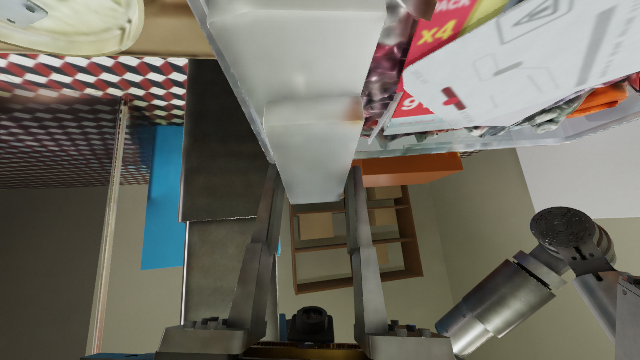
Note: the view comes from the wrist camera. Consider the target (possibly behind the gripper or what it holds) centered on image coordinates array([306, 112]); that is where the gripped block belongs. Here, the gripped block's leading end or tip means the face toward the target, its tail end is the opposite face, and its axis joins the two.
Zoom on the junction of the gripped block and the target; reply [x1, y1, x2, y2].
[140, 0, 480, 340]
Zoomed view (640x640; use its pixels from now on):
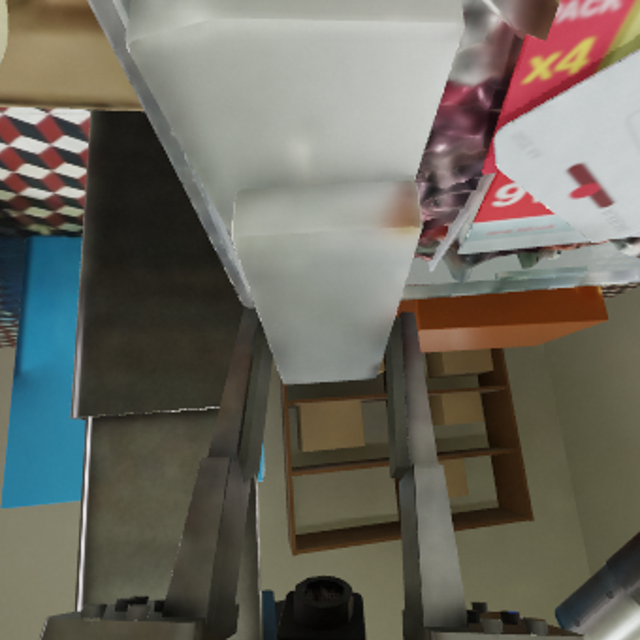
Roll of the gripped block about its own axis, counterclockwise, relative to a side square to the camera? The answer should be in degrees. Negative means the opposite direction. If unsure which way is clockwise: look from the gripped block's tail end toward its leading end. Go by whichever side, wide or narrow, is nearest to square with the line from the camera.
-2
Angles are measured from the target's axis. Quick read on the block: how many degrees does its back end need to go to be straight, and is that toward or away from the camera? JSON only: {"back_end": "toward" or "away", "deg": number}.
{"back_end": "away", "deg": 12}
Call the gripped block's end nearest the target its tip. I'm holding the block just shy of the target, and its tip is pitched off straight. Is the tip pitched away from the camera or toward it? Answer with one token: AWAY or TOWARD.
AWAY
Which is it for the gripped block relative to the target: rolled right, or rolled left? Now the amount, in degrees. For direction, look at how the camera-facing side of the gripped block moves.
1° right
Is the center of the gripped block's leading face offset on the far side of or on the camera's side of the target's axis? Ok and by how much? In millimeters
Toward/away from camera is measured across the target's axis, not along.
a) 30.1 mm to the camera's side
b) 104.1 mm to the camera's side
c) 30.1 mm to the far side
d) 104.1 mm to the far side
c
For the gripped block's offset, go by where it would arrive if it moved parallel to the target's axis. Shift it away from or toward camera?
Toward
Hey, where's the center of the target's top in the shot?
[314, 212]
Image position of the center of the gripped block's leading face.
[328, 299]
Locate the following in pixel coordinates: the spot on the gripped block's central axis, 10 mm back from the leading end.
[331, 330]
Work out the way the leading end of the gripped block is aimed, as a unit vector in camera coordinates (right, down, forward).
[-0.07, -0.91, 0.42]
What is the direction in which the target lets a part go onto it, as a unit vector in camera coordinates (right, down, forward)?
[-0.08, -0.97, 0.22]
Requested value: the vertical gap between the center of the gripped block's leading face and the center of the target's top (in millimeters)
9.7
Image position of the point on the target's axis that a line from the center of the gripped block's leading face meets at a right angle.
[317, 253]
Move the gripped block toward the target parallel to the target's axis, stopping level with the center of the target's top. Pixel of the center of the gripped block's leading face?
[326, 267]
